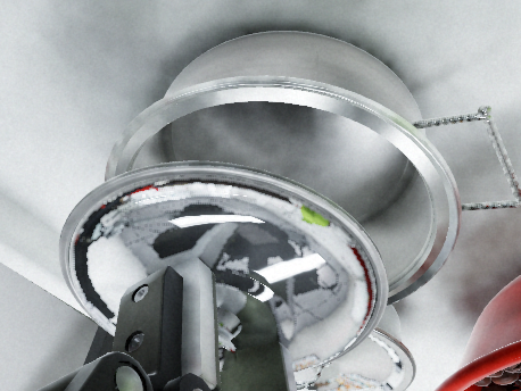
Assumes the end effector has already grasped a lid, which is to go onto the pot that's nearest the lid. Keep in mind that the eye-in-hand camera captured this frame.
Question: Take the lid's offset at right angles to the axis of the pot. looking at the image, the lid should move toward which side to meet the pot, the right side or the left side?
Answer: the right side
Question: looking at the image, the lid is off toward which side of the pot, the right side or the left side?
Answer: the left side
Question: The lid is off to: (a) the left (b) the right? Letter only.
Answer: a
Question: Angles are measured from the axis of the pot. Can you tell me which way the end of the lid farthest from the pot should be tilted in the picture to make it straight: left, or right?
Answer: Left
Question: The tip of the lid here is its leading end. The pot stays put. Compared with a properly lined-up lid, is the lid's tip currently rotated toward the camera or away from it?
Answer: The tip is rotated 6° away from the camera.
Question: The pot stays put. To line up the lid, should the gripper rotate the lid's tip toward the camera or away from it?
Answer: Rotate the tip 6° toward the camera.
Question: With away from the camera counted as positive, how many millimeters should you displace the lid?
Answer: -10.9 mm
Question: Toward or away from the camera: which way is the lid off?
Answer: Away from the camera
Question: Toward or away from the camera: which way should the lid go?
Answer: Toward the camera
